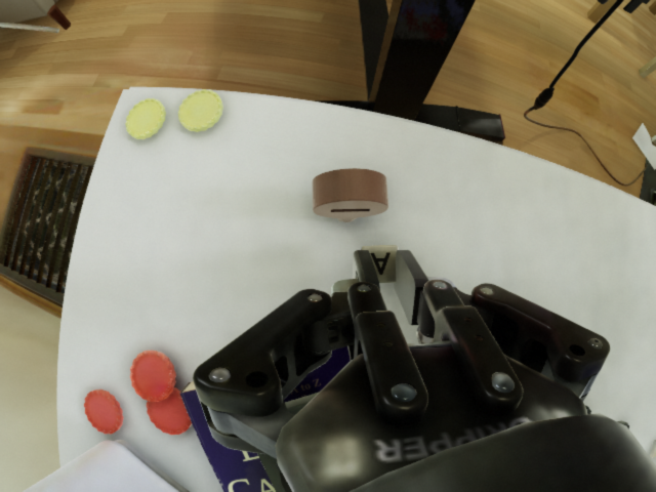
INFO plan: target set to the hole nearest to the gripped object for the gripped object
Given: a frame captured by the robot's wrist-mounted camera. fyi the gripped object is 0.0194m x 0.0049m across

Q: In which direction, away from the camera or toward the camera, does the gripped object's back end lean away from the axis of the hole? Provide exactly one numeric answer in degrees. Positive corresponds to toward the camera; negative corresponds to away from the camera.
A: 1
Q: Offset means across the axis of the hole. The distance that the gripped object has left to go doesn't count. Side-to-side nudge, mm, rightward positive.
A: -14.0 mm
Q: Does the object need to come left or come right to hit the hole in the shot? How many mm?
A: Left, 14.0 mm
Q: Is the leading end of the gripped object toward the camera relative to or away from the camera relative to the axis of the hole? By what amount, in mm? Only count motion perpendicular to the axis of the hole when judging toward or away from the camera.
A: Unclear from this view: probably between 3.0 mm away and 13.0 mm away. A closer look or another angle would help.
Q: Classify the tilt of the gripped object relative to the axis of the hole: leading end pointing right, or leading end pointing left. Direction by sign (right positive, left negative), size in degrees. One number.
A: 1
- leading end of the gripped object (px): (379, 245)
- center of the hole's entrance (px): (350, 210)
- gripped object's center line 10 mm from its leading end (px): (380, 264)
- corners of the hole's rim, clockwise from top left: (331, 209), (371, 208), (369, 211), (330, 212)
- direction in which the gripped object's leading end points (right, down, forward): [-0.02, -0.99, 0.14]
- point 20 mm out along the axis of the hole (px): (352, 249)
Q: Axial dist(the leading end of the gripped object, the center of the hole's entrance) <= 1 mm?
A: no
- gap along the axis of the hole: 18.1 mm
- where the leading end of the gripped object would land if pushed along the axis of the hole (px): (377, 211)
